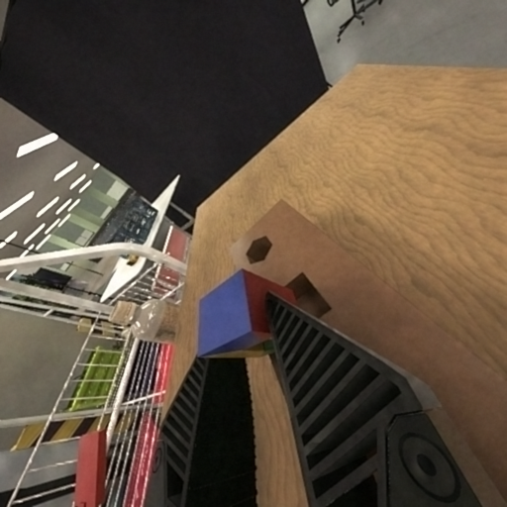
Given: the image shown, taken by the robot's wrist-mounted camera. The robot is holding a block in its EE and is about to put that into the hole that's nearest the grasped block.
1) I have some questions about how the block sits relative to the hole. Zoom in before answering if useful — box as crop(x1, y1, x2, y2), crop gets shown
crop(150, 230, 360, 440)
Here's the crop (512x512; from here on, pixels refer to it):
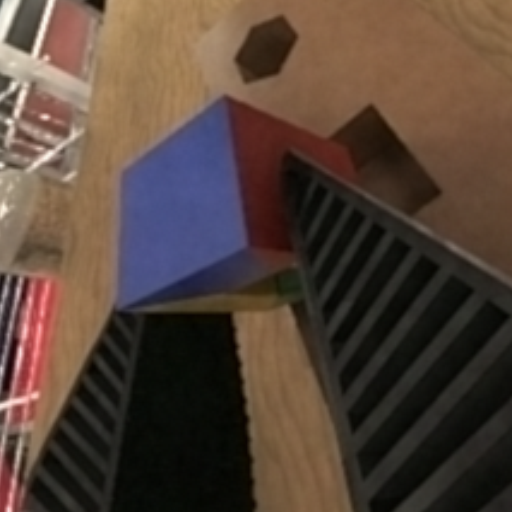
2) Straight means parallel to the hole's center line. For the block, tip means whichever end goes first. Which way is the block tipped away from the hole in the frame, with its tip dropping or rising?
rising
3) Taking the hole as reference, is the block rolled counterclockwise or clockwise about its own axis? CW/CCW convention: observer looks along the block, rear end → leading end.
Clockwise
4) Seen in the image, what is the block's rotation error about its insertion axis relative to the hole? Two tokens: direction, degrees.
clockwise 14
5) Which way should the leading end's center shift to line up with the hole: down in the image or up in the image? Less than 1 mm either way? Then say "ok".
Up
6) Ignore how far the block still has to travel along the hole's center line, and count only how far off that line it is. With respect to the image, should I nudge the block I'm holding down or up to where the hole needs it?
up
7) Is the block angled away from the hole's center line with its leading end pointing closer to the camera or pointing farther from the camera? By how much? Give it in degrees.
Closer, 3°
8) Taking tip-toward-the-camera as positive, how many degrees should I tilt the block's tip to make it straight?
-3 degrees
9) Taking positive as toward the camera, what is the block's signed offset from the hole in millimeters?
-2 mm
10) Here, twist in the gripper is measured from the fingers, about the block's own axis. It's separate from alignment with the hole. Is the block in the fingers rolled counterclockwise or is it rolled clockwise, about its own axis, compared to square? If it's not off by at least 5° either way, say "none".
none
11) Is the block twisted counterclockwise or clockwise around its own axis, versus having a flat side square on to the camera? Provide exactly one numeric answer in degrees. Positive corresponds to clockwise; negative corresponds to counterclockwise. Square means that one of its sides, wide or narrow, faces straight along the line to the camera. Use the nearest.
-28
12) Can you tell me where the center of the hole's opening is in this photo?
(346, 187)
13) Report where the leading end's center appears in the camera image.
(307, 228)
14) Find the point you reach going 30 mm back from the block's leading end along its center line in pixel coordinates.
(199, 206)
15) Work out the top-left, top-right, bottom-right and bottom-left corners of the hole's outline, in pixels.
(272, 182), (371, 102), (443, 193), (317, 284)
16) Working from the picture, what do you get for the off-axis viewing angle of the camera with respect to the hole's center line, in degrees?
31°
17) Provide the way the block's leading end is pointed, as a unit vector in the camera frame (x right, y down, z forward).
[0.69, 0.38, 0.62]
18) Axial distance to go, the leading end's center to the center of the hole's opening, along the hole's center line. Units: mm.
5 mm
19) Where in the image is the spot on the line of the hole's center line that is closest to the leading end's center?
(335, 181)
